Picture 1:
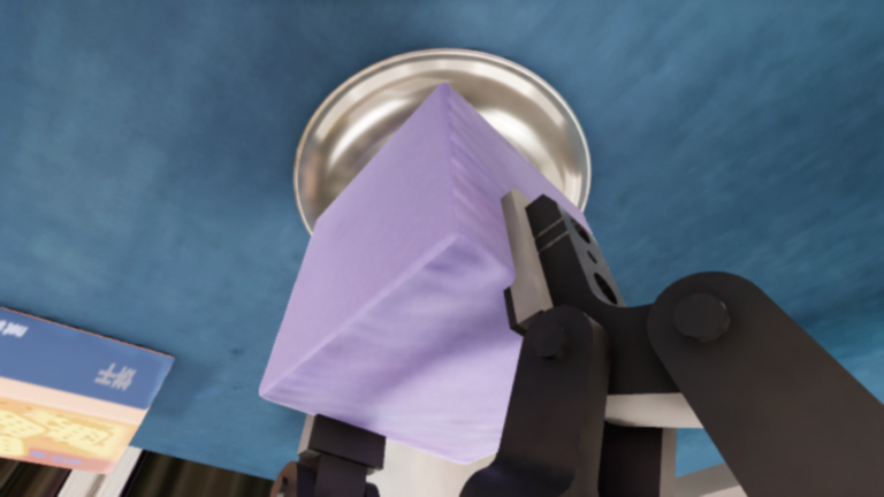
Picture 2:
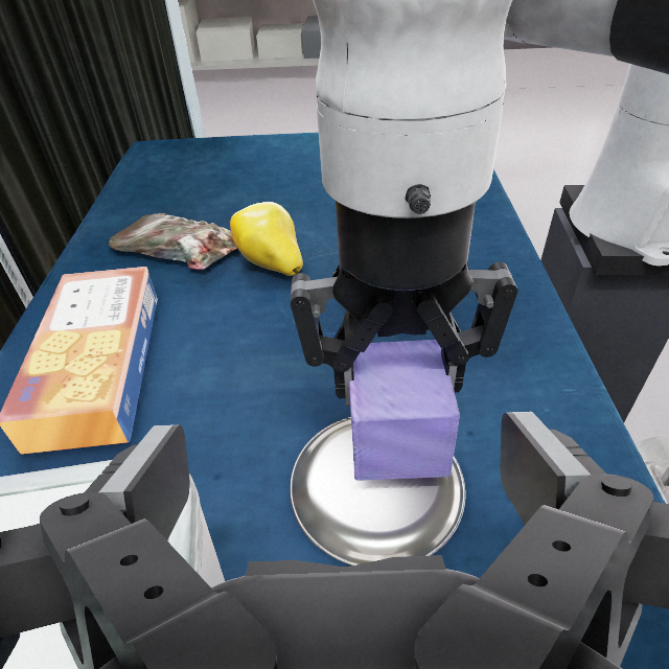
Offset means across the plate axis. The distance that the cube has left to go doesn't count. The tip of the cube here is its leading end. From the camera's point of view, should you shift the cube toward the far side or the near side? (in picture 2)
The near side

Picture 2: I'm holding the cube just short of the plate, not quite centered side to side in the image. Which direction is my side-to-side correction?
Leftward.
